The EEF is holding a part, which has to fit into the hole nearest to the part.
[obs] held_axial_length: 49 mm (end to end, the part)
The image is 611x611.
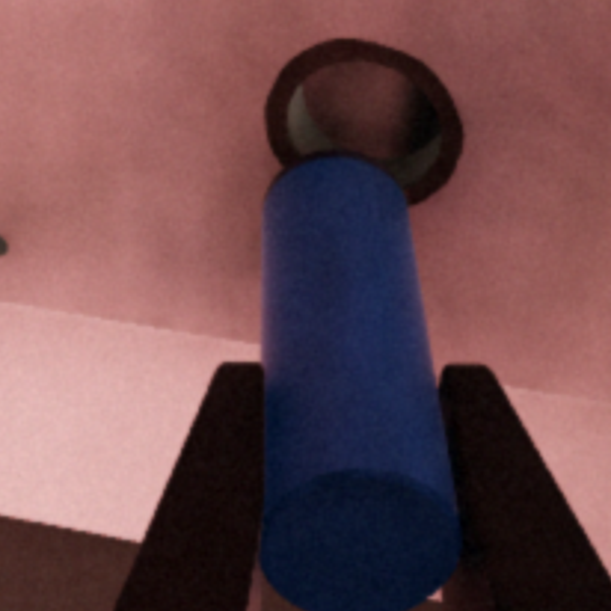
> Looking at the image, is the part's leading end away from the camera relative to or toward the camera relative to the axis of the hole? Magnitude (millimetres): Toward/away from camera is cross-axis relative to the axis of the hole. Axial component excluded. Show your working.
Leading end at (334, 209), hole at (363, 130)
Gap along the axis ≈ 3.1 mm
Pushed straight in, it lands at (339, 194)
Its miss has a component of 67.8 px away from the camera
Scale that way ≈ 7.49 px/mm
Offset = 67.8 / 7.49 = 9.1 mm
Answer: 9.1 mm away
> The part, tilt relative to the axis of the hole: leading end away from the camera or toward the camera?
away
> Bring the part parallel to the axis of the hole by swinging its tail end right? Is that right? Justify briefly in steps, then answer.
Leading end at (334, 209)
30 mm back along its center line: (347, 387)
If it were straight, that would be at (269, 394)
The difference has a component of 70.5 px right
At about 11.02 px/mm, that's 70.5 / 11.02 = 6.4 mm
Its tail end leans asin(6.4 / 30) = 12° that way, so its leading end points left
Answer: no
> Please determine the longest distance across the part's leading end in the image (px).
145
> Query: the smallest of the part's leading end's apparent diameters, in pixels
123
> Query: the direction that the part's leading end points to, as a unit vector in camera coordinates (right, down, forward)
[-0.02, -0.42, 0.91]
